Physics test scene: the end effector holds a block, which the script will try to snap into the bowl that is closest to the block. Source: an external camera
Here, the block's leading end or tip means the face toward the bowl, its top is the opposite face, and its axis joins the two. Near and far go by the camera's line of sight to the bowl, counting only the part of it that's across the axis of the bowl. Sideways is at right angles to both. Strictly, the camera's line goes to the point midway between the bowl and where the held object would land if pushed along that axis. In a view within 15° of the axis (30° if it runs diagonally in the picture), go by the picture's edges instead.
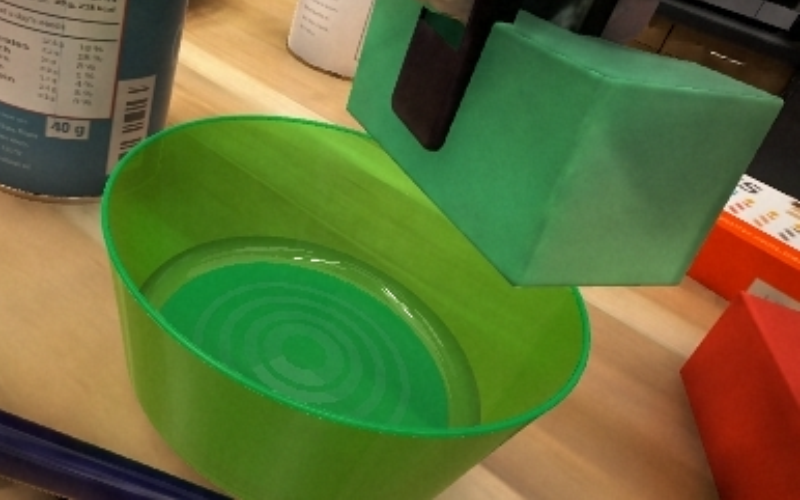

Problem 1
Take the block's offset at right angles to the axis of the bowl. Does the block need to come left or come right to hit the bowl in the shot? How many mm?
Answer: Left, 24.8 mm
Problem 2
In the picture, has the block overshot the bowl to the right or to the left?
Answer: It has overshot to the right.
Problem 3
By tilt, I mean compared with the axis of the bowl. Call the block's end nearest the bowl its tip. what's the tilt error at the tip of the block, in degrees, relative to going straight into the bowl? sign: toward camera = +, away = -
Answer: +3°
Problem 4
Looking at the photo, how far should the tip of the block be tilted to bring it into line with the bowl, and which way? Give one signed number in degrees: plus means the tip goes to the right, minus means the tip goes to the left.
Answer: -3°
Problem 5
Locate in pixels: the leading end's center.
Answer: (483, 183)
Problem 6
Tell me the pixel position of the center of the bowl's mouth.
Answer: (347, 228)
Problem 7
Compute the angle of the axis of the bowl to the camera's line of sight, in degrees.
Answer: 58°
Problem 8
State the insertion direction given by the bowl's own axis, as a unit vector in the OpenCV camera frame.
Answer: [-0.23, 0.85, 0.48]
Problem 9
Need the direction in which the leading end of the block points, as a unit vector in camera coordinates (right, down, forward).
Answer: [-0.20, 0.88, 0.43]
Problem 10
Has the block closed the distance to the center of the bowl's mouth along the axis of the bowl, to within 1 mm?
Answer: no
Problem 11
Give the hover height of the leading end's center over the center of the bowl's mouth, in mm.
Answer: 25.0 mm
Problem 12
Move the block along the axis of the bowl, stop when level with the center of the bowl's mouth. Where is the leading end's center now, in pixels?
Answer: (443, 271)
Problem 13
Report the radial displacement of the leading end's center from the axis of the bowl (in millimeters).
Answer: 24.8 mm
